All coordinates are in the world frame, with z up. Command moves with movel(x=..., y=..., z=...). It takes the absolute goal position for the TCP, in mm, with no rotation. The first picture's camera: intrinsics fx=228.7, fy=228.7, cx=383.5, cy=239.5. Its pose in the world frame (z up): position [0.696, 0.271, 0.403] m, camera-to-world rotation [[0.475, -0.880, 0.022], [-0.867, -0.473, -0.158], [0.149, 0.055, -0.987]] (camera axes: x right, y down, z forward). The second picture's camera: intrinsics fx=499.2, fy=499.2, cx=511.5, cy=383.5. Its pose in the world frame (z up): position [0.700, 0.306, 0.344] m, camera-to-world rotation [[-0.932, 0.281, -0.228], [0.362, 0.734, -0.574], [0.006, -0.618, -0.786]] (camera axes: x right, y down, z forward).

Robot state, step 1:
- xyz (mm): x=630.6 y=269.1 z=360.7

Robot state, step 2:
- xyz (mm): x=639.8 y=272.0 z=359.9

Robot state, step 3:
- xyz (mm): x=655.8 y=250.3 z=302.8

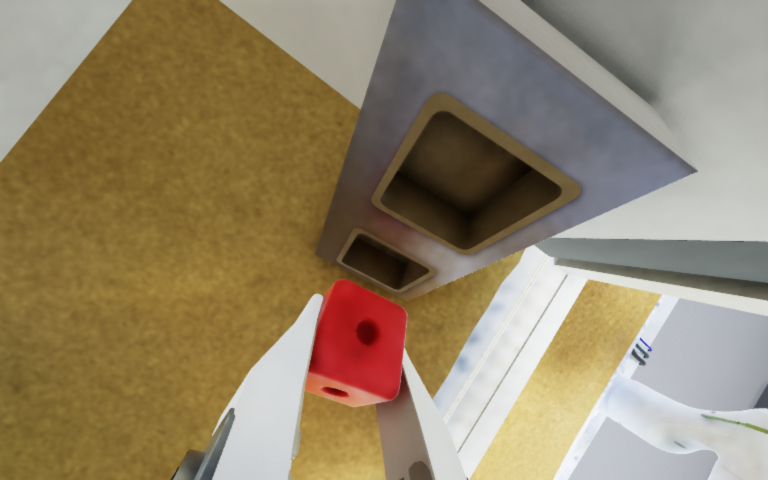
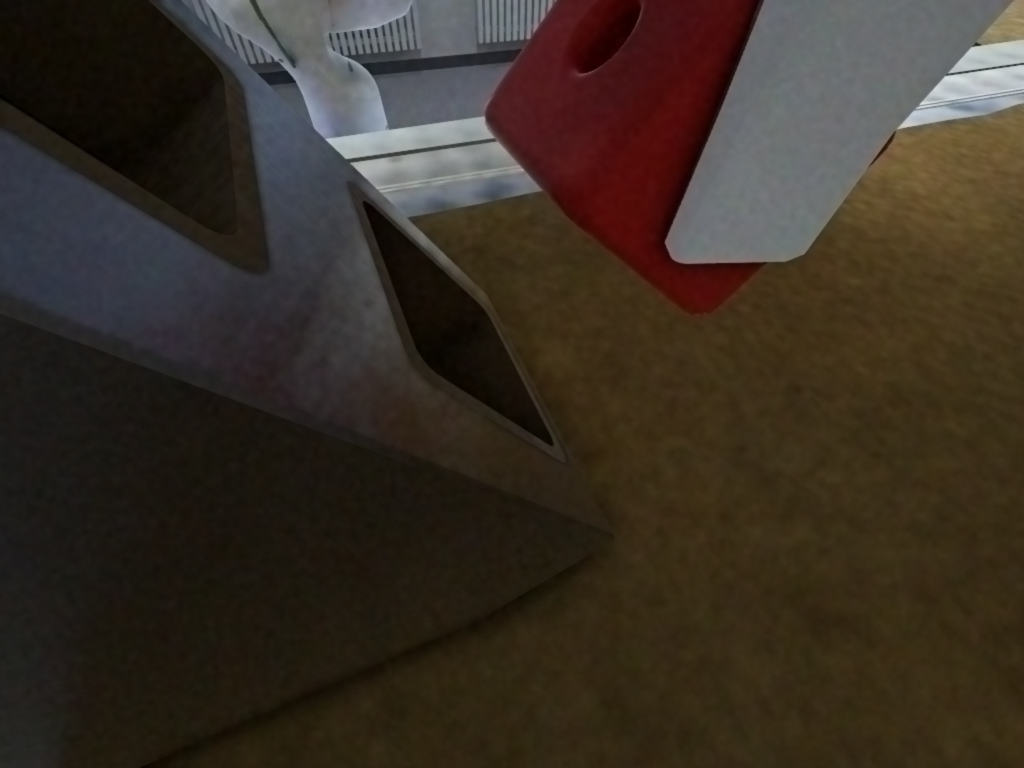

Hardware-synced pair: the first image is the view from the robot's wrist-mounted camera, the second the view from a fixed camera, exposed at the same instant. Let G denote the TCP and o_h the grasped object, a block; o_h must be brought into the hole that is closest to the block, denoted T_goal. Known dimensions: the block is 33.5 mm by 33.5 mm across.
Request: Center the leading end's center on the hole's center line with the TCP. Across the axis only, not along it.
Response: movel(x=652.8, y=246.3, z=298.0)
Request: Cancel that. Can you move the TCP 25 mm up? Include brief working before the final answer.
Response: Now at x=655.8 y=250.3 z=302.8
Move by x=0.0 y=0.0 z=25.0
x: 655.8 + 0.0 = 655.8
y: 250.3 + 0.0 = 250.3
z: 302.8 + 25.0 = 327.8
Final answer: movel(x=655.8, y=250.3, z=327.8)
